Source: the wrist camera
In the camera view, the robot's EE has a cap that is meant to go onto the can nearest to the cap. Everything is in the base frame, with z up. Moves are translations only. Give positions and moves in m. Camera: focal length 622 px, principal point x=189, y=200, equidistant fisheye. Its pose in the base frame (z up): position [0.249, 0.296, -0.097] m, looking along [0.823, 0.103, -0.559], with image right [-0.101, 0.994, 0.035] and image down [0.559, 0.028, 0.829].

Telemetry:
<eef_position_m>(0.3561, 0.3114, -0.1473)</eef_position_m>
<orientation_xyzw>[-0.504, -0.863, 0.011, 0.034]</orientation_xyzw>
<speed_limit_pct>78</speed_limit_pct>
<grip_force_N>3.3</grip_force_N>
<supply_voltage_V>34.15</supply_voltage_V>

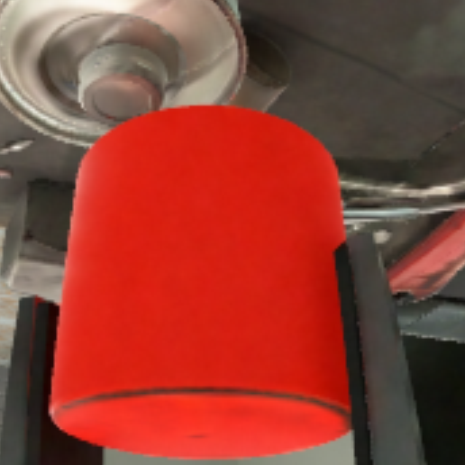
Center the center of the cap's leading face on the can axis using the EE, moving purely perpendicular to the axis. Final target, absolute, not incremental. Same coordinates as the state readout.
(0.3623, 0.2920, -0.1473)
